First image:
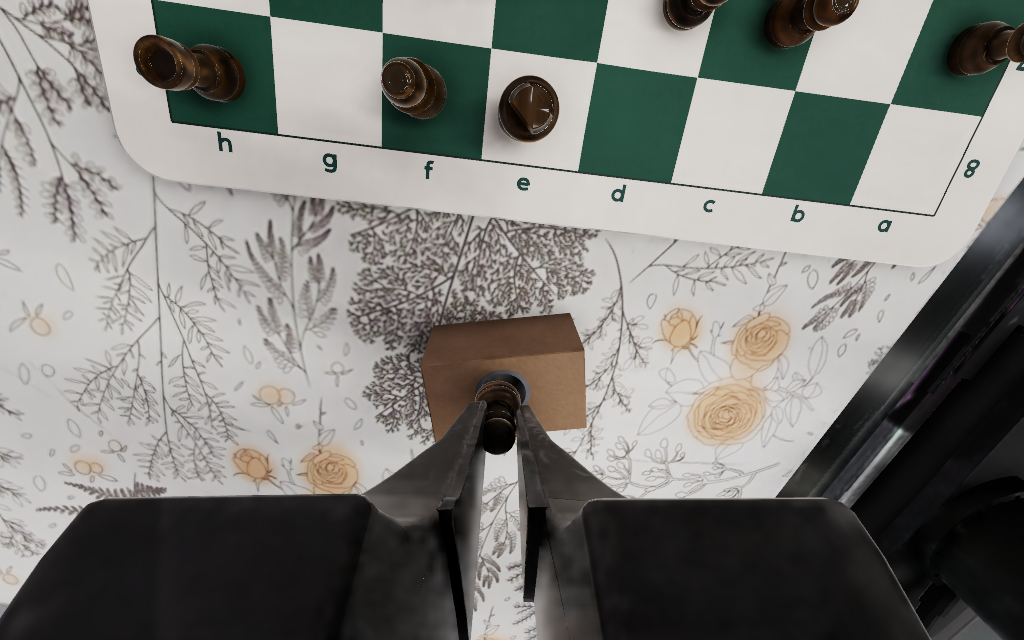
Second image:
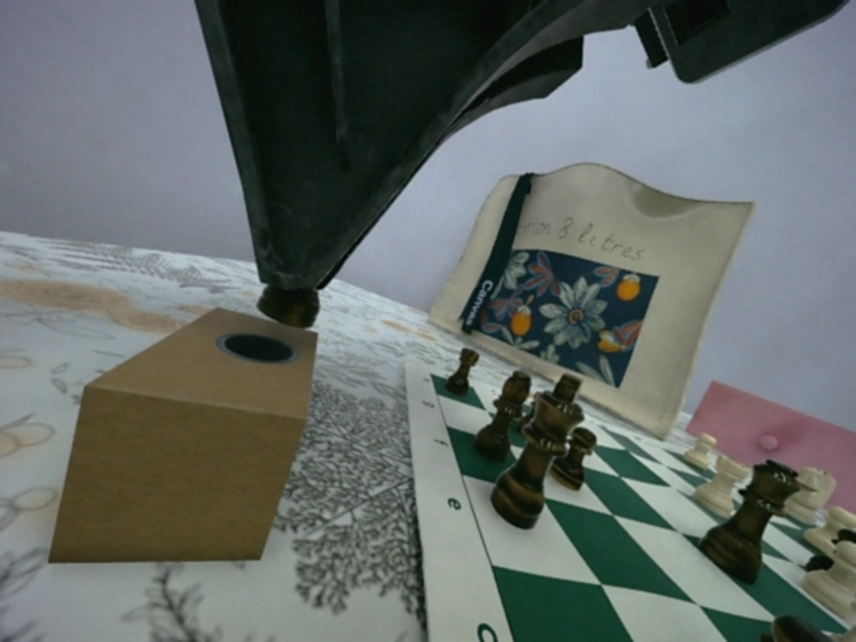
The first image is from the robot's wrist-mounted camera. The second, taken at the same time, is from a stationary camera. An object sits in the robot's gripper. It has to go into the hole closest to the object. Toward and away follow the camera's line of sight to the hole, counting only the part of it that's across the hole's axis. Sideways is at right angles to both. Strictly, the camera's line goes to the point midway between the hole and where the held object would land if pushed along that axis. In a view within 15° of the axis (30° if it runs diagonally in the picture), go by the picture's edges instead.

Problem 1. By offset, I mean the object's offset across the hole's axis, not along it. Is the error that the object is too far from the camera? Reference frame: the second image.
Yes
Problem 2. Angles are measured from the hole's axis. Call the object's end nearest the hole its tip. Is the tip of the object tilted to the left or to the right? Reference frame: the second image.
The tip is tilted to the left.
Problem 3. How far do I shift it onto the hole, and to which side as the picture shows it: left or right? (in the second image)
3.9 mm to the left
